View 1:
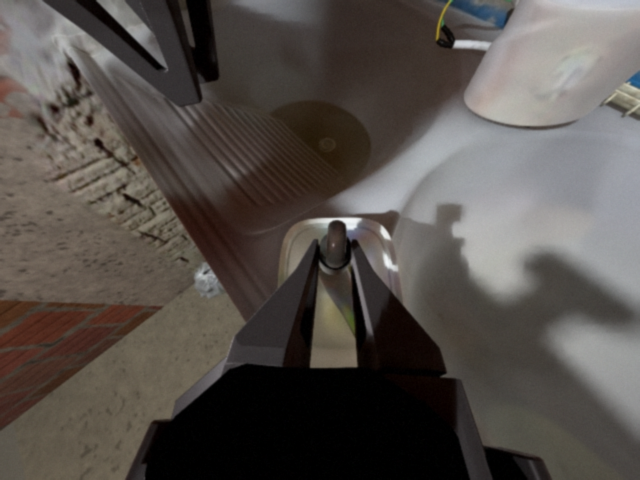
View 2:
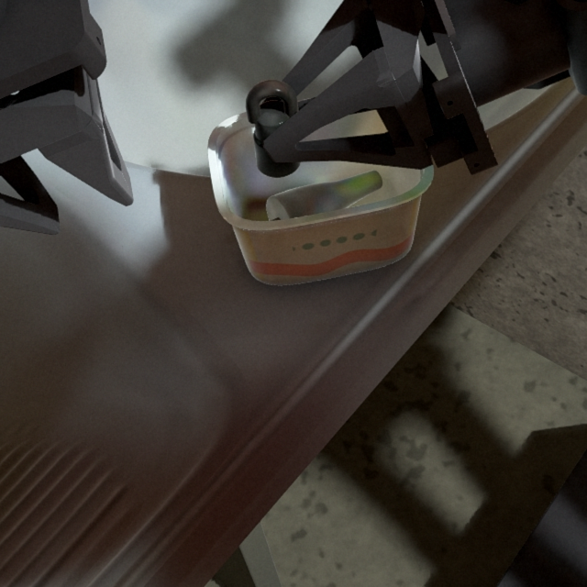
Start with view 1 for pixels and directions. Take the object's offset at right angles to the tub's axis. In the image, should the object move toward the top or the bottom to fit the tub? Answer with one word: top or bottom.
bottom
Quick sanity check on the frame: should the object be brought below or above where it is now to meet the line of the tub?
Below
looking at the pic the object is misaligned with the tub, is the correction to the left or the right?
to the right
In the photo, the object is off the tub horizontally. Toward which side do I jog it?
The right side
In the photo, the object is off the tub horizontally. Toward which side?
The left side
